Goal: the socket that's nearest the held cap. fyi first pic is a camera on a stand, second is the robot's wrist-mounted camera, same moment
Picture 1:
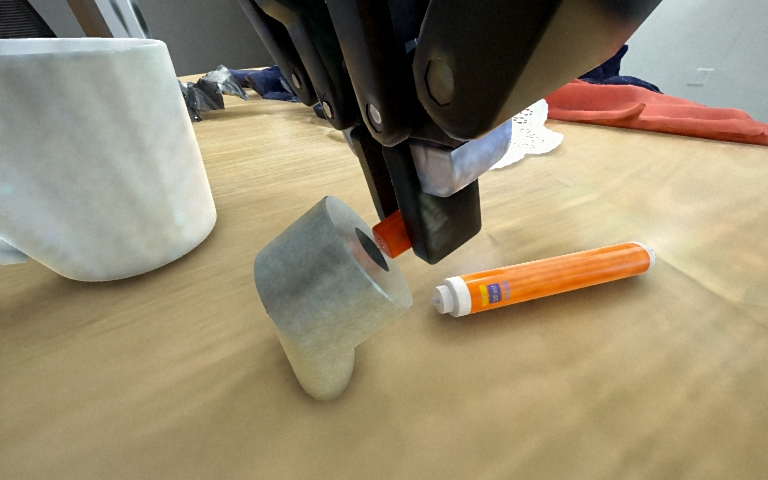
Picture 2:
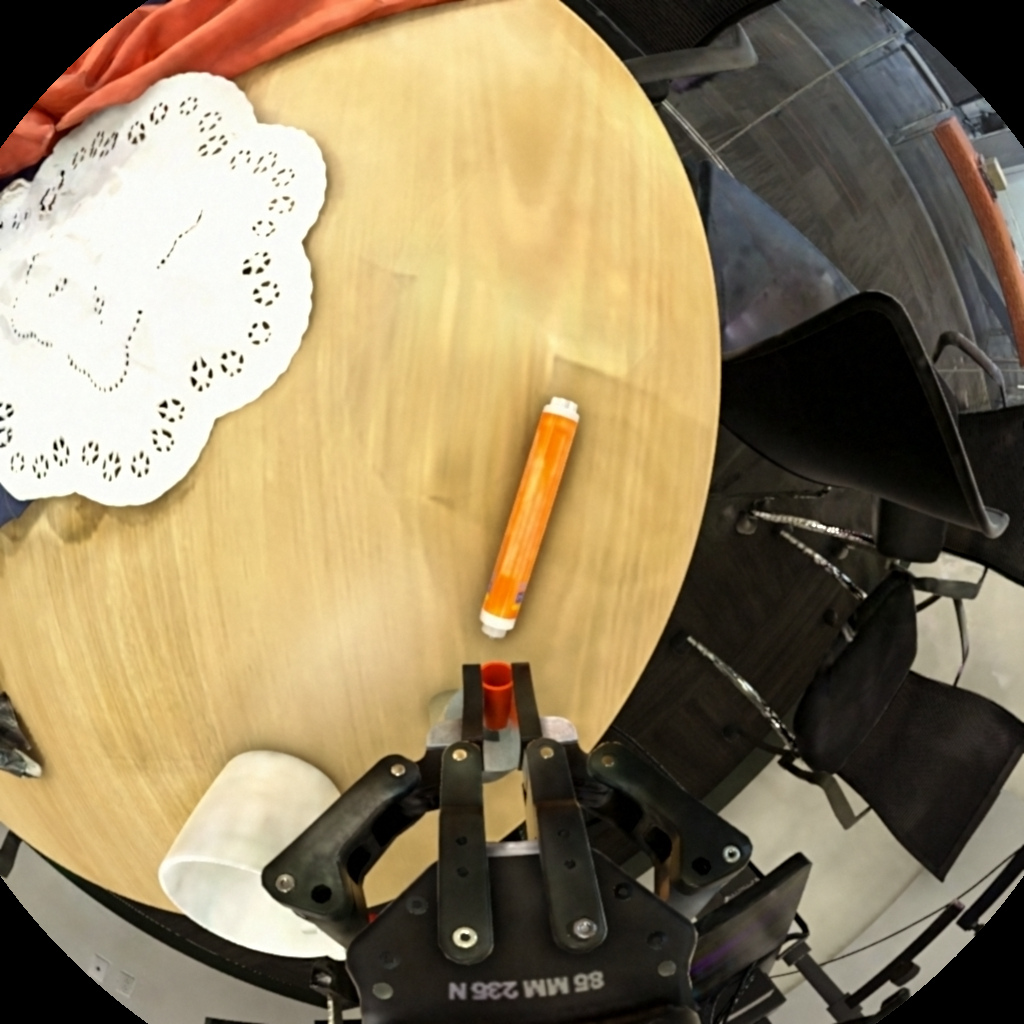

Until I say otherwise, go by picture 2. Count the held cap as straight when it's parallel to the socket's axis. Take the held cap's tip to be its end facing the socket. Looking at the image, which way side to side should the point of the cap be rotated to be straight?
Left

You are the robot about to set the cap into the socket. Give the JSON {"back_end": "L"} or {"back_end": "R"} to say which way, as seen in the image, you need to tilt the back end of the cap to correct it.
{"back_end": "R"}

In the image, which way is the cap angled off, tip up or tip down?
Tip down

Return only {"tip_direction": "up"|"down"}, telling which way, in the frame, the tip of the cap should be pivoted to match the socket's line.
{"tip_direction": "up"}

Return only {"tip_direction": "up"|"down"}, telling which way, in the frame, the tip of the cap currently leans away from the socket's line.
{"tip_direction": "down"}
